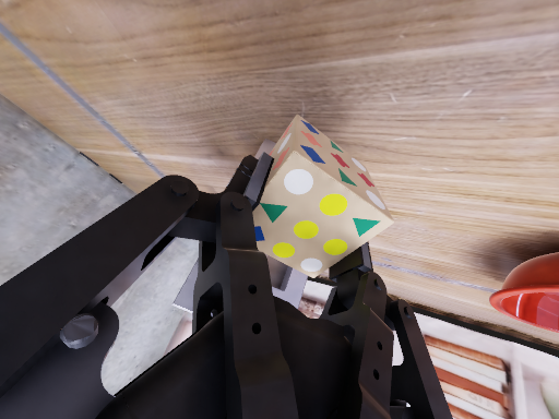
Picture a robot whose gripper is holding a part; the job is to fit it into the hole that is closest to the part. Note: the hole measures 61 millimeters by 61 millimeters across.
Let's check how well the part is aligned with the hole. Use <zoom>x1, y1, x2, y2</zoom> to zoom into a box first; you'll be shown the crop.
<zoom>150, 130, 370, 350</zoom>
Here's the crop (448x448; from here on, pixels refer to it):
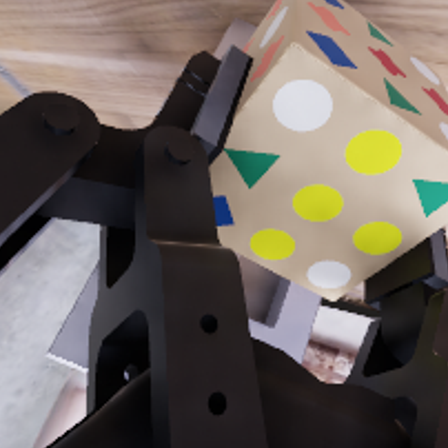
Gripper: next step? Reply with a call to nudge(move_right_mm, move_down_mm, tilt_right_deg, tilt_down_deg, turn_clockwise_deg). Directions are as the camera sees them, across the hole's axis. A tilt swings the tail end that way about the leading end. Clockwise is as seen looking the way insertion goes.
nudge(-0.9, 0.3, -22, 22, 4)
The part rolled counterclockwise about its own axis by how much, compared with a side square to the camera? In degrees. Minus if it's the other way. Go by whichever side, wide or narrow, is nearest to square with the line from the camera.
+23
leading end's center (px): (262, 194)
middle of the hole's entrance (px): (233, 229)
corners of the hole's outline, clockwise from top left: (197, 141), (319, 196), (274, 329), (132, 268)
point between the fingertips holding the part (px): (316, 140)
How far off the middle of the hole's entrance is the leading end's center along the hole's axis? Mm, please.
Unclear at this size: about 42 to 61 mm. A closer look would settle it.
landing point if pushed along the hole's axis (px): (235, 228)
